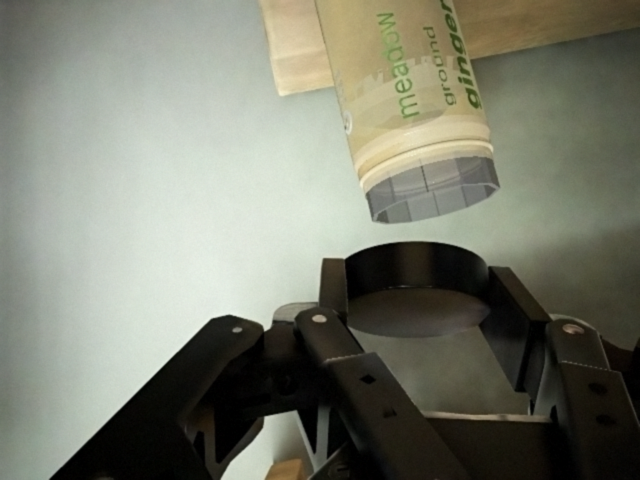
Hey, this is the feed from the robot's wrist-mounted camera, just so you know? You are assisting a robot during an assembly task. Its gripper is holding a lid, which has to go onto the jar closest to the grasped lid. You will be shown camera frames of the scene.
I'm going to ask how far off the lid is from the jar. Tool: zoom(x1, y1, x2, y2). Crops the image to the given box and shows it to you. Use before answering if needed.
zoom(230, 60, 540, 370)
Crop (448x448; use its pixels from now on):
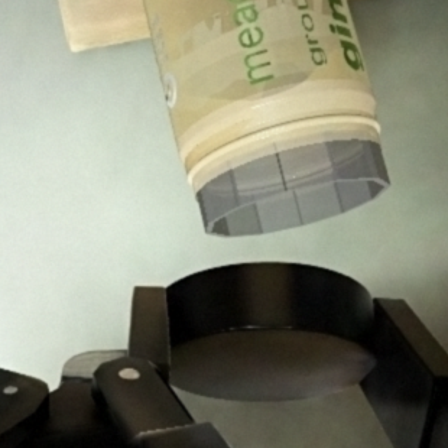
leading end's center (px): x=260, y=310
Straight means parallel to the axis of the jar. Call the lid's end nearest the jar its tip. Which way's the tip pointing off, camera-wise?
Away from the camera.
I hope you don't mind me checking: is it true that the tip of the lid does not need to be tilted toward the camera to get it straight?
No
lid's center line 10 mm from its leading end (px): x=262, y=352
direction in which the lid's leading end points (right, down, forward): [0.04, -0.89, 0.46]
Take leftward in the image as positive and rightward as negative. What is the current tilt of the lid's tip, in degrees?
-9°
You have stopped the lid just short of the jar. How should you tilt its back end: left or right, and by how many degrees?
Right, 9°
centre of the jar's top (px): x=295, y=210
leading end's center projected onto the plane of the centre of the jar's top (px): x=239, y=223
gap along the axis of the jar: 21 mm
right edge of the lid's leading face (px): x=372, y=302
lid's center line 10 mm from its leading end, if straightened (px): x=270, y=354
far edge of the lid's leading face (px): x=267, y=349
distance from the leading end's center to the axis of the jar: 13 mm
